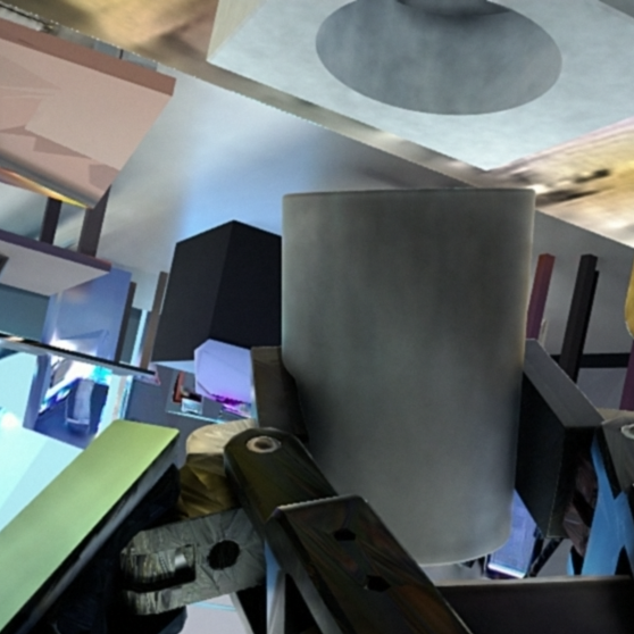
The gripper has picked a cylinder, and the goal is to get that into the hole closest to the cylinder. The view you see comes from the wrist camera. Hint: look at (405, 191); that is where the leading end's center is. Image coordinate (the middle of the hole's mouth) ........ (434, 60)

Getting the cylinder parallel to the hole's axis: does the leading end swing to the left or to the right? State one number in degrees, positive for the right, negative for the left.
+10
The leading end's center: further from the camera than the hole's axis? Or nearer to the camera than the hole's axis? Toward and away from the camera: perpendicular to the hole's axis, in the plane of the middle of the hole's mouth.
nearer
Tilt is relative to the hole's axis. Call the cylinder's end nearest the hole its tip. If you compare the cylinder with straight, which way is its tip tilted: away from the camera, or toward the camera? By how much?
Toward the camera, 18 degrees
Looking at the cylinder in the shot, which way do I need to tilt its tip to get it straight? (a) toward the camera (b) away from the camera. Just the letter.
b
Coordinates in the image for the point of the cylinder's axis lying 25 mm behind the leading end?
(400, 334)
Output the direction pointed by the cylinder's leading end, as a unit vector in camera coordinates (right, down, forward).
[-0.02, -0.97, -0.25]
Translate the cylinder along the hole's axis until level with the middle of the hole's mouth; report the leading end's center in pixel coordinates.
(436, 46)
